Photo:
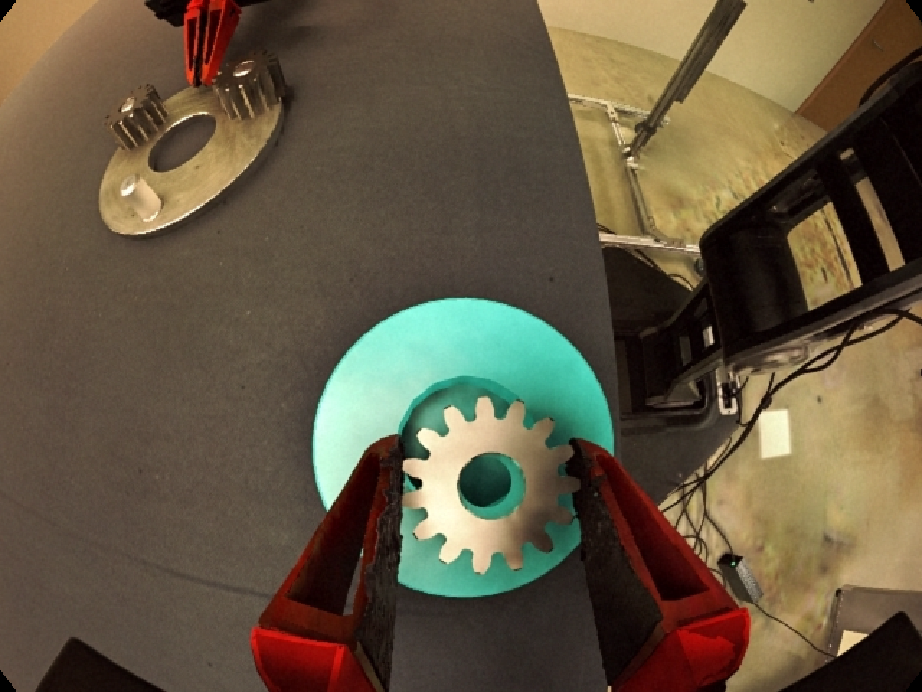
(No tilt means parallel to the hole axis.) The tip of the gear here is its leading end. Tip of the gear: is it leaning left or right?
Right.

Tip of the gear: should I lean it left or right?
Left.

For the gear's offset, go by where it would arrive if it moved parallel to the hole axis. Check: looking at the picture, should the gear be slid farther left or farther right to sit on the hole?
Farther left

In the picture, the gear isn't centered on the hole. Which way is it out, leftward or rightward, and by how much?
Rightward, 4.3 mm

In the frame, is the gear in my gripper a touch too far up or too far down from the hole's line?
down

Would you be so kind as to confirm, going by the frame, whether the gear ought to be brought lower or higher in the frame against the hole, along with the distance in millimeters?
Higher, 10.9 mm
